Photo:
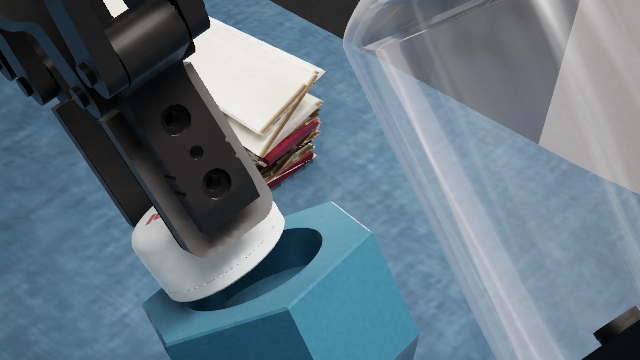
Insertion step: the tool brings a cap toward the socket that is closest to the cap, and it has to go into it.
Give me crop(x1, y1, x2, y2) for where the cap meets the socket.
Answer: crop(50, 90, 320, 360)
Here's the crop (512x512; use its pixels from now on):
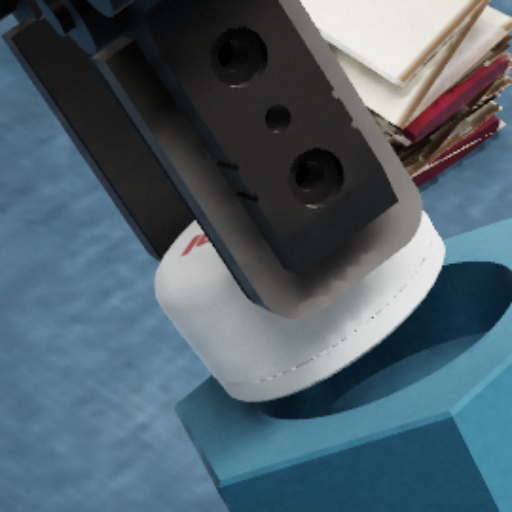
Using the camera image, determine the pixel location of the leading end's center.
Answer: (336,320)
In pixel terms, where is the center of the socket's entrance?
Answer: (384,338)
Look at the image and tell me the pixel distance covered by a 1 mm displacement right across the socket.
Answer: 8.3
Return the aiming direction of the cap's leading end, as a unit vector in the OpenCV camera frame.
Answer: [0.53, 0.79, 0.32]
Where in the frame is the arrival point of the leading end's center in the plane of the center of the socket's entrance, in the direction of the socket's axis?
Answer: (347,341)
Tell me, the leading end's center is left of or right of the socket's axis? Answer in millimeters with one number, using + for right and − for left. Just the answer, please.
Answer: -4.2
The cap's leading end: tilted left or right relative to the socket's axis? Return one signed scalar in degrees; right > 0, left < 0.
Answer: 8
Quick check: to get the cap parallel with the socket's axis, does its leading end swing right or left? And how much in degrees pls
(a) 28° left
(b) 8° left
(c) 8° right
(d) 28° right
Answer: b
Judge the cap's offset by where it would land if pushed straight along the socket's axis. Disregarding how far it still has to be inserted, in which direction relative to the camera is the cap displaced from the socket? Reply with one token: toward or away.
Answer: away
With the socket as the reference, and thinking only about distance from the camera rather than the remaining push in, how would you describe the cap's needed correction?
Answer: Closer to the camera
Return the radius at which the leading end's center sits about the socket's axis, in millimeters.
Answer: 6.5 mm
